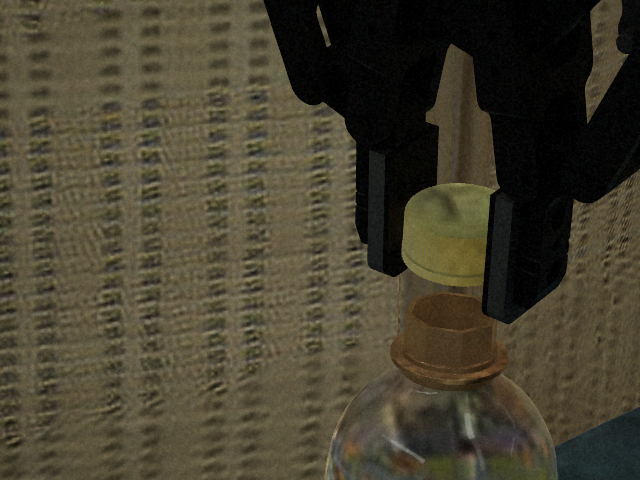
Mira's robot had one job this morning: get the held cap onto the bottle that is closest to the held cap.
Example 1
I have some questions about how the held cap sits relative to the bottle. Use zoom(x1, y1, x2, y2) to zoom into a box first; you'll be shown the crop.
zoom(340, 140, 550, 350)
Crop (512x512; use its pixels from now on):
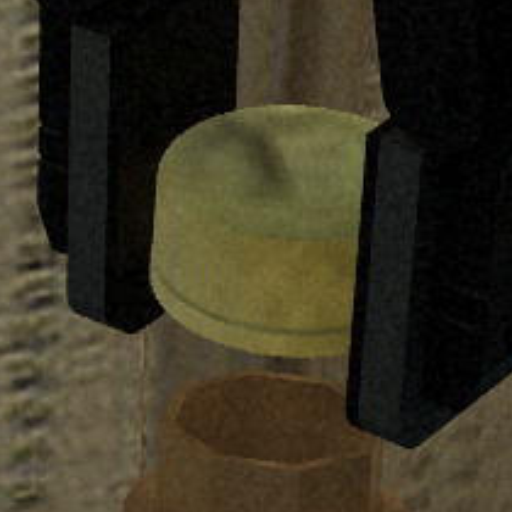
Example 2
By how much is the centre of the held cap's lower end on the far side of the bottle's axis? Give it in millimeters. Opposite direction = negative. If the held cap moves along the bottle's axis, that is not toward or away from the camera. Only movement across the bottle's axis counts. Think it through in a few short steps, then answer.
Bottom at [291, 282], bottle at [273, 418]
Gap along the axis ≈ 16.3 mm
Pushed straight on, it lands at [280, 418]
Its miss has a component of 0.4 px away from the camera
Scale that way ≈ 4.06 px/mm
Offset = 0.4 / 4.06 = 0.1 mm
=> 0.1
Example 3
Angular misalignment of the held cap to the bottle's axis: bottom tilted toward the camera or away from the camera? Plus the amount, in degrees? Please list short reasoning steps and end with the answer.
Bottom at [291, 282]
10 mm back along its center line: [296, 202]
If it were straight, that would be at [297, 197]
The difference has a component of 4.5 px toward the camera
At about 3.77 px/mm, that's 4.5 / 3.77 = 1.2 mm
Its rear end leans asin(1.2 / 10) = 7° that way, so its bottom points away from the camera
=> 7 degrees away
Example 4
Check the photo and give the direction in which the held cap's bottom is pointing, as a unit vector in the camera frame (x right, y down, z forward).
[-0.02, 0.86, 0.52]
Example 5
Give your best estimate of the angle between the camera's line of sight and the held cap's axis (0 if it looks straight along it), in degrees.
59
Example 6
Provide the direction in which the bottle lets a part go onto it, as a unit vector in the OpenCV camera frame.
[-0.04, 0.91, 0.41]
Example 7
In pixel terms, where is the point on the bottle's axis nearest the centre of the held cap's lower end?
[284, 282]
